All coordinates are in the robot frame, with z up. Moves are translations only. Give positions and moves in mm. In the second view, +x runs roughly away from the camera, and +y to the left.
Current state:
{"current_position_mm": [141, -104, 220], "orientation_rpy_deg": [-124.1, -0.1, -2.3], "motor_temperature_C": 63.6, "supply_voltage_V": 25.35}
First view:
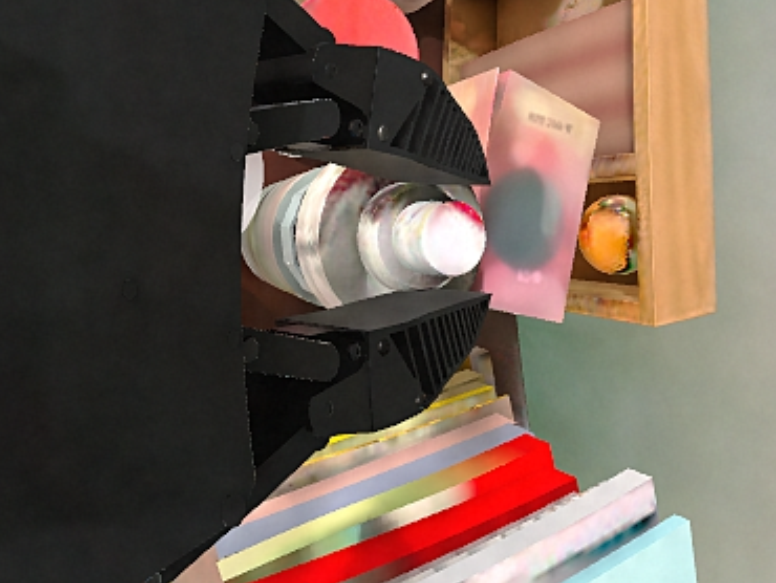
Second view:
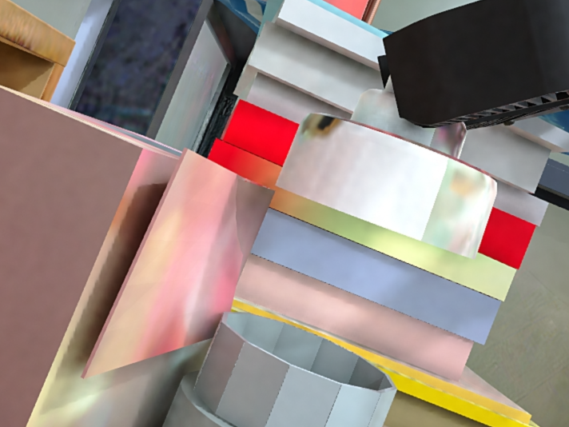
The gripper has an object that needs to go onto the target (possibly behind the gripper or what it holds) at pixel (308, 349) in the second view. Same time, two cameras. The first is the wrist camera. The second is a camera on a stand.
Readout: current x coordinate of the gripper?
141

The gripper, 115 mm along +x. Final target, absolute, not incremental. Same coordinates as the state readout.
[256, -104, 220]
